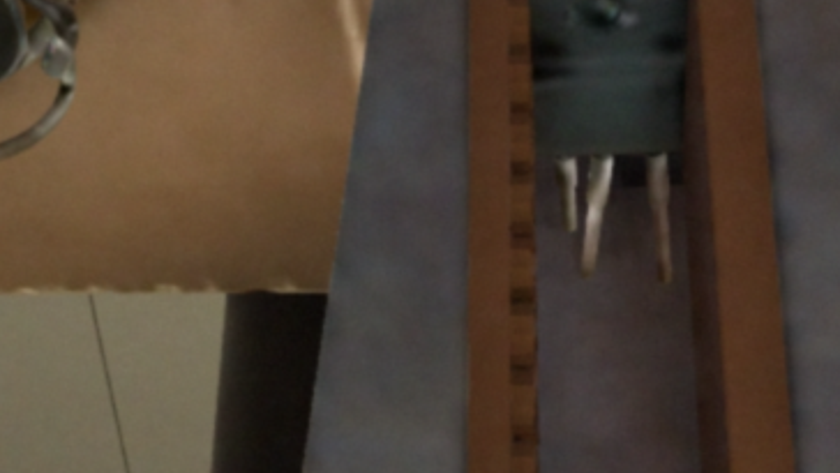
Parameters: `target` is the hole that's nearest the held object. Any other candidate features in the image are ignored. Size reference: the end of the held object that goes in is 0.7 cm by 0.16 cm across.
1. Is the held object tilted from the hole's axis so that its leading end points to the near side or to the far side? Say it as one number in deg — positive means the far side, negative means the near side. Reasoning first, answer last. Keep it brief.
Leading end at (626, 278)
20 mm back along its center line: (602, 87)
If it were straight, that would be at (596, 108)
The difference has a component of 20.2 px to the far side
At about 13.83 px/mm, that's 20.2 / 13.83 = 1.5 mm
Its back end leans asin(1.5 / 20) = 4° that way, so its leading end points to the near side
So: -4
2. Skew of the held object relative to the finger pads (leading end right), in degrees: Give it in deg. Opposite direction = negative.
4
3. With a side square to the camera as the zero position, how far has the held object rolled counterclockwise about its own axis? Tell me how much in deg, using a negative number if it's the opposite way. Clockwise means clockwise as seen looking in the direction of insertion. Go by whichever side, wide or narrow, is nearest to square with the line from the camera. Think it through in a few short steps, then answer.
Across its leading end, its midline runs from (582, 280) to (671, 277)
Square to the camera, that would run from (582, 284) to (671, 273)
So it's rolled about 6° clockwise
So: -6
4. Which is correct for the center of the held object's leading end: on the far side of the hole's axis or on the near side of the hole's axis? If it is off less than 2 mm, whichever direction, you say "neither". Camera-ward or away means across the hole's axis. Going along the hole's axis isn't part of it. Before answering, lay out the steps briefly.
Leading end at (626, 278), hole at (663, 170)
Gap along the axis ≈ 1.8 mm
Pushed straight in, it lands at (629, 292)
Its miss has a component of 115.2 px to the near side
Scale that way ≈ 12.53 px/mm
Offset = 115.2 / 12.53 = 9.2 mm
So: near side
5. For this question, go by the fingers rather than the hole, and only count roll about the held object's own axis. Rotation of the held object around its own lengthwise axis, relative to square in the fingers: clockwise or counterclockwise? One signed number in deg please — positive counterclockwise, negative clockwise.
-3
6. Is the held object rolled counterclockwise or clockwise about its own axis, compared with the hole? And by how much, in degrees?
1° clockwise
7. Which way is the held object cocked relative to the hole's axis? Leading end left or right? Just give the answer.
left
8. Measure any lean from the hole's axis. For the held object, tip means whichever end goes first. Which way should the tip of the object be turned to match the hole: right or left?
Right
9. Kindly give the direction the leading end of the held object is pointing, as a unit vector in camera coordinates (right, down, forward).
[0.15, 0.58, 0.80]
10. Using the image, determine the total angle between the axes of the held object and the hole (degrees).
4
